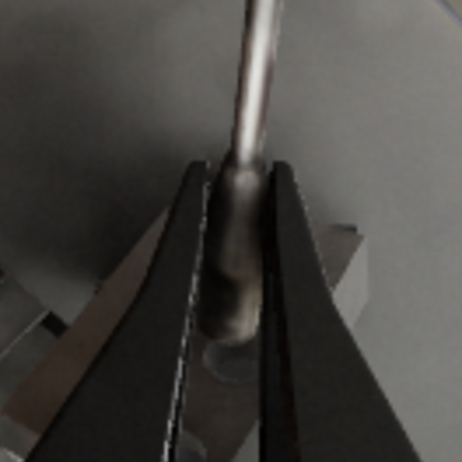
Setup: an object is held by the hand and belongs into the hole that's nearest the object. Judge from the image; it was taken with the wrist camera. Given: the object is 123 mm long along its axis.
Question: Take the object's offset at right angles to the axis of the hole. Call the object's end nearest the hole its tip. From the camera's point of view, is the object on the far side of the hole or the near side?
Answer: The far side
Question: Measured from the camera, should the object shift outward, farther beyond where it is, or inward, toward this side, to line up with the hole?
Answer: Inward
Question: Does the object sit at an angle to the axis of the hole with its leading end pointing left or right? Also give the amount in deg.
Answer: 14° left
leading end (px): [224, 322]
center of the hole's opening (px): [235, 357]
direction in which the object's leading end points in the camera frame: [-0.09, 0.86, 0.50]
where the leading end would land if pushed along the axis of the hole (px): [230, 344]
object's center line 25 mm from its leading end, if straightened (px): [204, 252]
